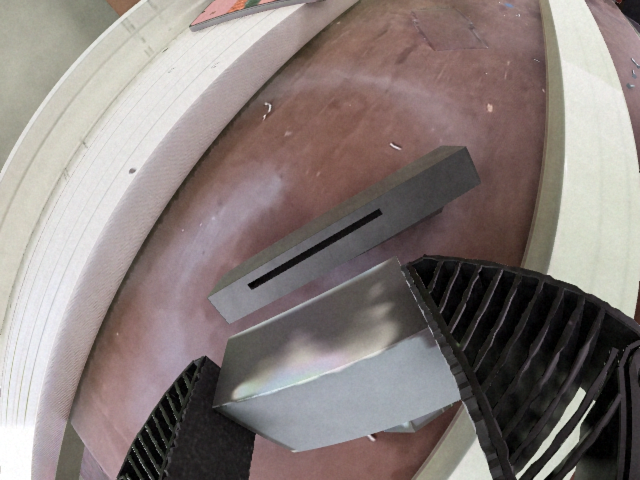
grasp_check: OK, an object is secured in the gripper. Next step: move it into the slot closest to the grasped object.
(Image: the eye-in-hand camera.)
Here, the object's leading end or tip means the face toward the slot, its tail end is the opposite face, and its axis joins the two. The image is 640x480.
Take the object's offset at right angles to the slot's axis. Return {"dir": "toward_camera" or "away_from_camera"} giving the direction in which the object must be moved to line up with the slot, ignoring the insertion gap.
{"dir": "toward_camera"}

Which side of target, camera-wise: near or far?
Far.

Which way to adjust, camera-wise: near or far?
Near.

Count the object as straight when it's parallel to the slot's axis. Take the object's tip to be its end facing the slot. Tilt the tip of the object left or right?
Right

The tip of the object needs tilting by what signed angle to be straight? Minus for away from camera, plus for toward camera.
-8°

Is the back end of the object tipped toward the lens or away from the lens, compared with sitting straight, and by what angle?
Away from the lens, 8°
